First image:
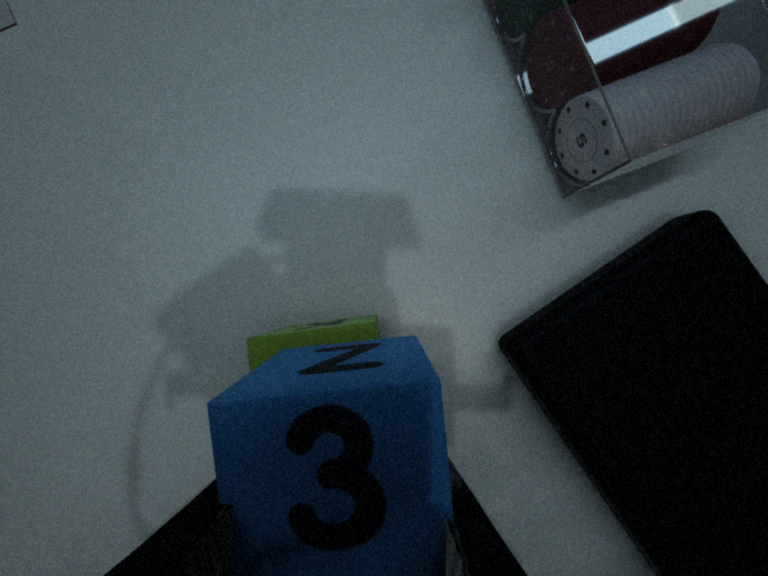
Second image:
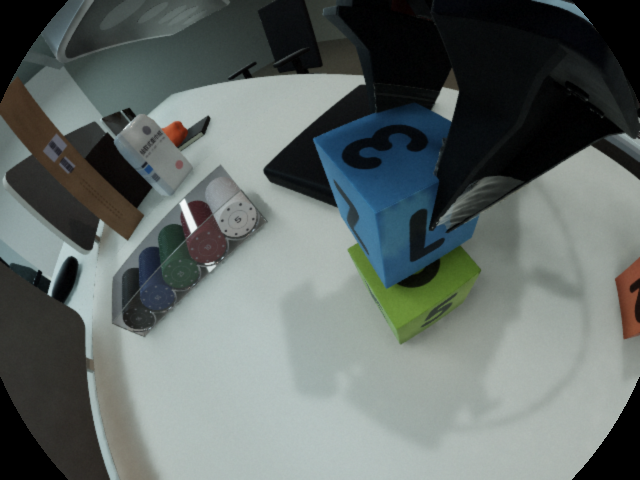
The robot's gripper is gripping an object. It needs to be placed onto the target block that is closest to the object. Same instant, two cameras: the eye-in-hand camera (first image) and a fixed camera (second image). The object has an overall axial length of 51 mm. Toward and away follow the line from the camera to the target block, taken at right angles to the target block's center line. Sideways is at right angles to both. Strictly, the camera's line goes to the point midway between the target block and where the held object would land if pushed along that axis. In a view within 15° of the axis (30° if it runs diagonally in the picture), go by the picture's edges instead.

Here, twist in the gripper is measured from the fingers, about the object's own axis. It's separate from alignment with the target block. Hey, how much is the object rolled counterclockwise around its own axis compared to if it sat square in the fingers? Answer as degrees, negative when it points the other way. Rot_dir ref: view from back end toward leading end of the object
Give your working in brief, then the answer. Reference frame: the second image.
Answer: Across its leading end, its midline runs from (361, 248) to (441, 205)
Square in the fingers, that would run from (358, 243) to (445, 210)
So it's rolled about 9° counterclockwise
Answer: +9

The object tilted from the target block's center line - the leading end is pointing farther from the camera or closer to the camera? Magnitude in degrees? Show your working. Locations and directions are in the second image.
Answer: If it were straight, the object would be seen about 36° from end-on
It's seen about 37° from end-on
Its back end leans 37 - 36 = 1° farther from the camera, so its leading end points closer to the camera
Answer: Closer, 1°

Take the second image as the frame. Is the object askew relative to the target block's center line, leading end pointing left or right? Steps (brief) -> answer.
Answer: Leading end at (404, 226)
50 mm back along its center line: (399, 140)
If it were straight, that would be at (392, 142)
The difference has a component of 7.1 px right
At about 2.82 px/mm, that's 7.1 / 2.82 = 2.5 mm
Its back end leans asin(2.5 / 50) = 3° that way, so its leading end points left
Answer: Left

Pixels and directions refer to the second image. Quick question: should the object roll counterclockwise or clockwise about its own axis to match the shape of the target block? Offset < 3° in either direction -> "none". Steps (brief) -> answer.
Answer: Across its leading end, its midline runs from (361, 248) to (441, 205)
Matched to the target block, that would run from (362, 250) to (441, 204)
So it's rolled about 2° clockwise
Answer: none

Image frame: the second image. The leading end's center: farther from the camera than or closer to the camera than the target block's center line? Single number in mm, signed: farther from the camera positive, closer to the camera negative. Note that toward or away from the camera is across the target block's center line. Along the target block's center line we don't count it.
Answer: +15.5

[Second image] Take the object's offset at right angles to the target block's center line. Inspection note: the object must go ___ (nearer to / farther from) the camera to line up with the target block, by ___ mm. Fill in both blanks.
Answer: Nearer to, 15.5 mm

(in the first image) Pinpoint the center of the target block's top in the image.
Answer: (317, 393)

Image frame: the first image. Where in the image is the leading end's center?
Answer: (356, 408)

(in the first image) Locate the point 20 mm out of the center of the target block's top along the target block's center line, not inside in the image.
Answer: (305, 412)

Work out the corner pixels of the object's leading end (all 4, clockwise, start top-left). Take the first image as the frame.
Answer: (281, 348), (416, 334), (429, 467), (297, 481)

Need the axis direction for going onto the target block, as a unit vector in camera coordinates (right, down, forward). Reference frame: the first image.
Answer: [0.00, 0.02, 1.00]

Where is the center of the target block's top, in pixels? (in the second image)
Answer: (412, 259)

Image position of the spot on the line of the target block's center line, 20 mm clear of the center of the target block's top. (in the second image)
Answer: (411, 236)

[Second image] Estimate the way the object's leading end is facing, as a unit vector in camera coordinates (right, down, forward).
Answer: [0.29, 0.56, 0.78]

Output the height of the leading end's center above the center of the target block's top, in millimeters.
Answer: 6.2 mm

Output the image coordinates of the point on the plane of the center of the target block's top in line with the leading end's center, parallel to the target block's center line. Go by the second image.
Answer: (405, 233)

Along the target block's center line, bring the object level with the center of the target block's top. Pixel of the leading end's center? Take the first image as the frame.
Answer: (357, 403)

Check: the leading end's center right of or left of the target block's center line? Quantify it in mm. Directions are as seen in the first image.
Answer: Right, 15.5 mm

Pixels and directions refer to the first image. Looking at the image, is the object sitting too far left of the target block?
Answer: No

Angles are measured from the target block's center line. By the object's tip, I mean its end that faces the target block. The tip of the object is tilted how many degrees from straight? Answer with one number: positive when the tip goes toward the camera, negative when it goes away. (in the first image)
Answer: +3°

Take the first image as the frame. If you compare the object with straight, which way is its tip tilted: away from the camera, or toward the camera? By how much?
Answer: Toward the camera, 3 degrees
